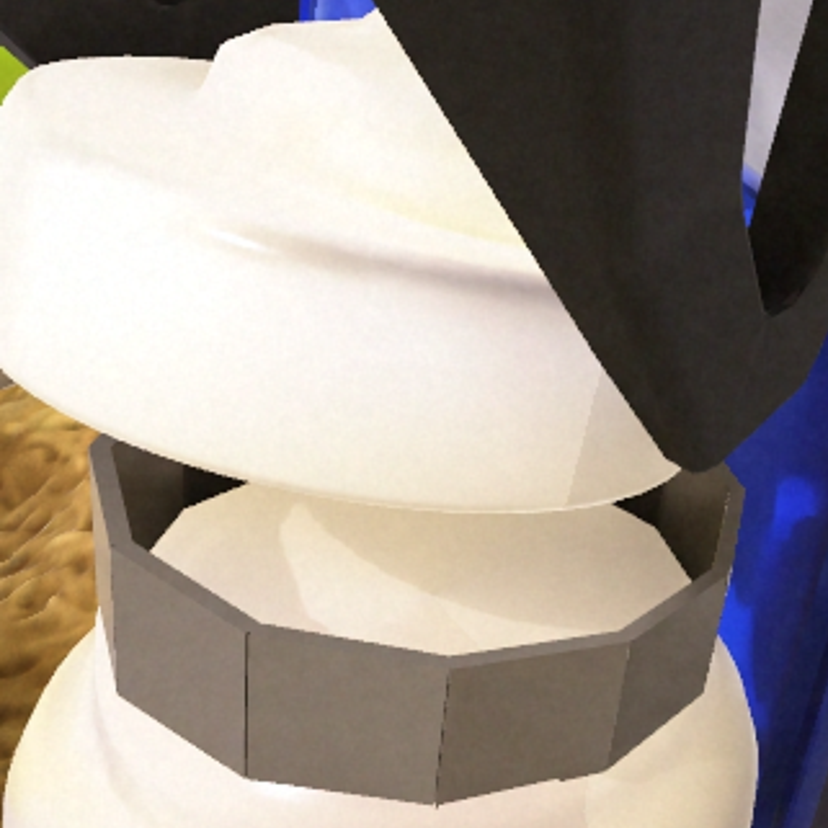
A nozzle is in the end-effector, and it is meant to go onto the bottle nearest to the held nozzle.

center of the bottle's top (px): (448, 469)
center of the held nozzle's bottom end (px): (377, 365)
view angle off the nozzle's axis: 69°
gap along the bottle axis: 6 mm
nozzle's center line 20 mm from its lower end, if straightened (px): (393, 135)
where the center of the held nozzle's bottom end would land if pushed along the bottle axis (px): (374, 422)
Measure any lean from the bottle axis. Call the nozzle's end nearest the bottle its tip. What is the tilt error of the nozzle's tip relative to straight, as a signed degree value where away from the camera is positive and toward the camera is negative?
-8°
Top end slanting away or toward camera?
away
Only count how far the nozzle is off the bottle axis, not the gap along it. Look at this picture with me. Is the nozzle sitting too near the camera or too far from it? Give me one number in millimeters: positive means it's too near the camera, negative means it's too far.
-6 mm
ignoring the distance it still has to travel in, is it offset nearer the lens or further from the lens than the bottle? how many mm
further from the lens, 6 mm
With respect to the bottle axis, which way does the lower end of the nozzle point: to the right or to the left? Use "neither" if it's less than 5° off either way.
left
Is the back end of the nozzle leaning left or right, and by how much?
Right, 8°
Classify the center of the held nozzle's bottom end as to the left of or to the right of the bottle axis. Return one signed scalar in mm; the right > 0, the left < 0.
-6
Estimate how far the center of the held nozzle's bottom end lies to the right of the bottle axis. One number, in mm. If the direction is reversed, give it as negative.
-6
